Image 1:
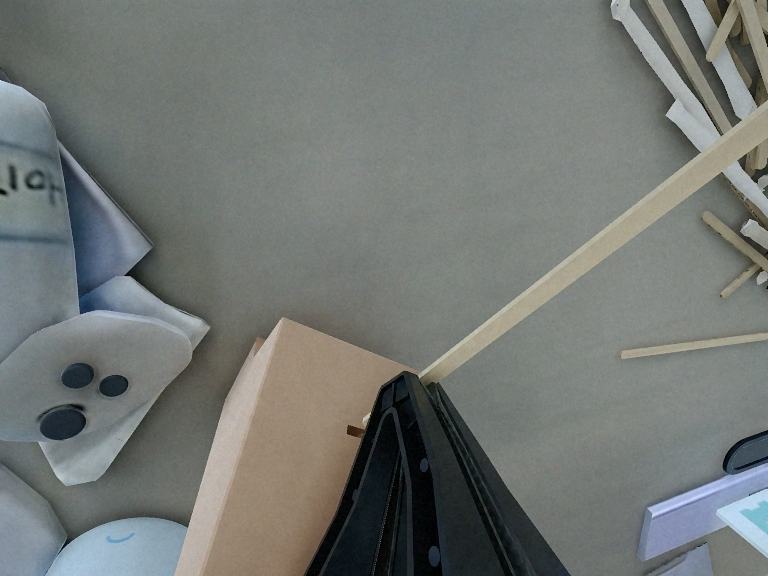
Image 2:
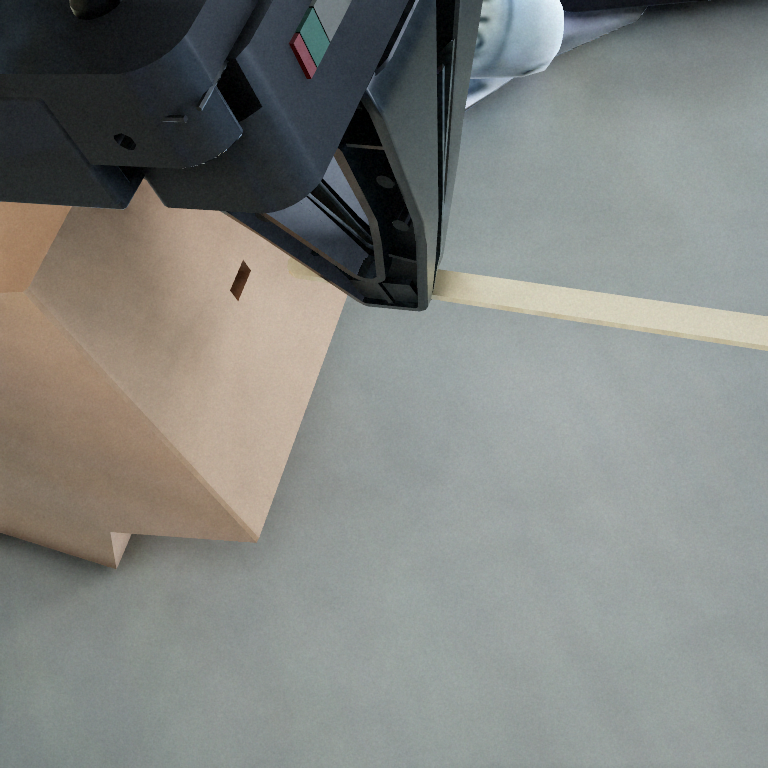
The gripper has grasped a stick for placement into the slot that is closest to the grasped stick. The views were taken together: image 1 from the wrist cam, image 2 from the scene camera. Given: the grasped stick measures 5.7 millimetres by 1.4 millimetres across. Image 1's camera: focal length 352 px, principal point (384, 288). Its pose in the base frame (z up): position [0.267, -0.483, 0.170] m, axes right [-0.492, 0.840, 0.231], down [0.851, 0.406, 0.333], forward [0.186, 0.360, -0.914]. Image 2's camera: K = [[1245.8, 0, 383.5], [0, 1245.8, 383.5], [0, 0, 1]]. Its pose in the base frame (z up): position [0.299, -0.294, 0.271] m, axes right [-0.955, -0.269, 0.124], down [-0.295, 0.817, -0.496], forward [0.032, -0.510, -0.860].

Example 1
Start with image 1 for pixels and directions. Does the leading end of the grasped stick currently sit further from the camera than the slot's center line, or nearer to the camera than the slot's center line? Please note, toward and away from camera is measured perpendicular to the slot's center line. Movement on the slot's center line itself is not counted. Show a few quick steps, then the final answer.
Image 1: leading end at (366, 425), slot at (356, 432)
Image 2: leading end at (289, 262), slot at (240, 280)
Let g be the gap along the axis, d the offset away from image 1's camera, and s the offset downward in image 1
s ≈ -0.1 mm
In image 1 it looks 3.7 mm out along the axis: 0.56 g + 0.83 d = 3.7
In image 2 it looks 9.2 mm out along the axis: 0.83 g - 0.56 s = 9.2
Solving: g = 11.0 mm, d = -3.0 mm
So: nearer

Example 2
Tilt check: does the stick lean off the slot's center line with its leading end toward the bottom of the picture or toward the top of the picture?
down

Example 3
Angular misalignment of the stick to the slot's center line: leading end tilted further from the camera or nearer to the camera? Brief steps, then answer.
If it were straight, the stick would be seen about 36° from end-on
It's seen about 46° from end-on
Its back end leans 46 - 36 = 10° further from the camera, so its leading end points nearer to the camera
So: nearer

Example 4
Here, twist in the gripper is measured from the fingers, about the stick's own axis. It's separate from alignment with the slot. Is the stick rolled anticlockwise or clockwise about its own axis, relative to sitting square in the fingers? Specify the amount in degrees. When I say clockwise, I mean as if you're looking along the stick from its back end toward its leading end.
clockwise, 1°
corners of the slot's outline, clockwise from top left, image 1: (347, 424), (366, 430), (365, 439), (346, 434)
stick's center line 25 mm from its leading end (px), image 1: (416, 387)
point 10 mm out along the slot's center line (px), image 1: (371, 423)
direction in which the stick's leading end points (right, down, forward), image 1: [-0.61, 0.63, 0.47]
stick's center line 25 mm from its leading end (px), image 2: (410, 280)
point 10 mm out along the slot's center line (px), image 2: (284, 278)
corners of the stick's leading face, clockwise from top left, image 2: (292, 250), (295, 254), (285, 274), (283, 270)
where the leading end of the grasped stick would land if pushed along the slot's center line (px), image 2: (240, 264)
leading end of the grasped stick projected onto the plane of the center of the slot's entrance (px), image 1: (350, 435)
